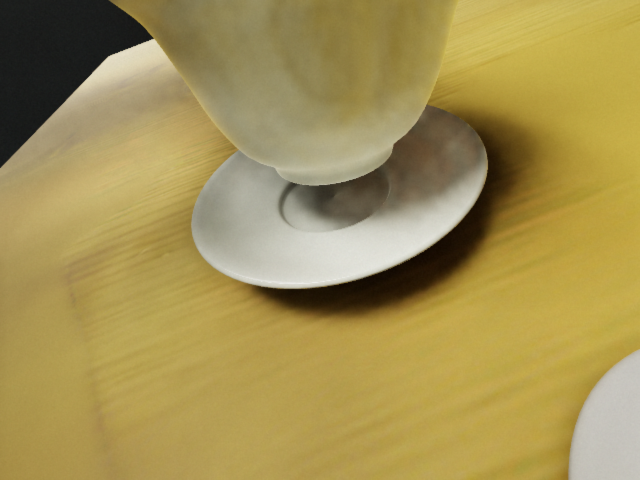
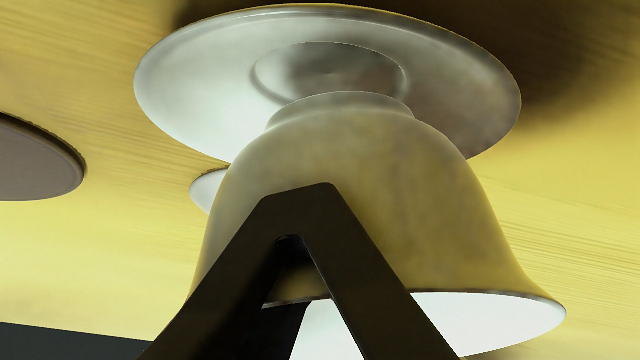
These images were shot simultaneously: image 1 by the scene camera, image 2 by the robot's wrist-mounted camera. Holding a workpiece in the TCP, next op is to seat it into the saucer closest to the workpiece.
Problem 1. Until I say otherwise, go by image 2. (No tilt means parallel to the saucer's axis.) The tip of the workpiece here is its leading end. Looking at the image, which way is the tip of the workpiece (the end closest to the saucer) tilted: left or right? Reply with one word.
left
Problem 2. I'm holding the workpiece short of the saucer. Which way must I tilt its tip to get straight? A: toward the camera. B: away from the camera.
A
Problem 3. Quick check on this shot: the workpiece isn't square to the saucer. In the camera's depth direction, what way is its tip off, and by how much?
Away from the camera, 2°
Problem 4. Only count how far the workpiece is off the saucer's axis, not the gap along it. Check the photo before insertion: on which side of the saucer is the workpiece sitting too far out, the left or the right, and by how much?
The right, 3.2 mm
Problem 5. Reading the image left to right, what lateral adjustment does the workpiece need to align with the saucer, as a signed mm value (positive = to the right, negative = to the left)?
-3.2 mm
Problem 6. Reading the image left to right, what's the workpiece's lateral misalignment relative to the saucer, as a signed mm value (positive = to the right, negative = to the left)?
+3.2 mm
